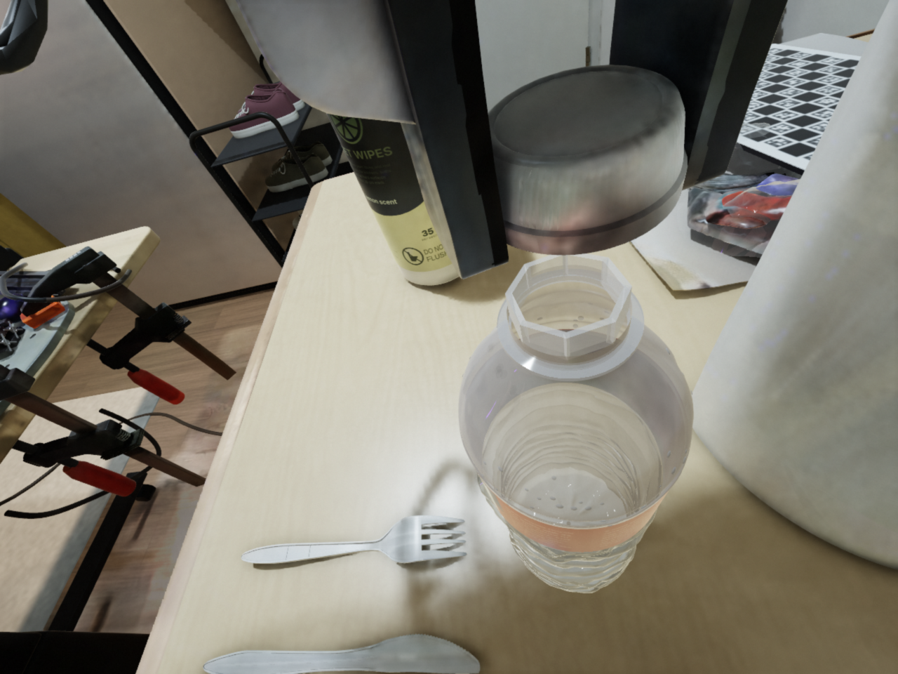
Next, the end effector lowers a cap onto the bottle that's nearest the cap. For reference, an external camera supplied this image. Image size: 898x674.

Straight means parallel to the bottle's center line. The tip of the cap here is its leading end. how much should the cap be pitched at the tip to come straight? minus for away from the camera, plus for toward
+2°
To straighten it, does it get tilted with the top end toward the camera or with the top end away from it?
Top away
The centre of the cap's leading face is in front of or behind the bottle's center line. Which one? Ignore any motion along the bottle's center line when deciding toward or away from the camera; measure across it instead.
in front
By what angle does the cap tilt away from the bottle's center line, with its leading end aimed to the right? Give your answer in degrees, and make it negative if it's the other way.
0
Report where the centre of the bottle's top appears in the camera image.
[565, 289]
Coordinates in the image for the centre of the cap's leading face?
[572, 186]
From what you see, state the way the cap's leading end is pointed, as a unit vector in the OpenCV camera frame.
[0.24, 0.58, 0.78]
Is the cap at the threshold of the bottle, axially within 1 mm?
no
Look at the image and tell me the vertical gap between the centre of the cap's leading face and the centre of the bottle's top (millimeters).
24 mm
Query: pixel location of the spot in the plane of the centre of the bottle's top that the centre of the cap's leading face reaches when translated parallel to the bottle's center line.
[572, 296]
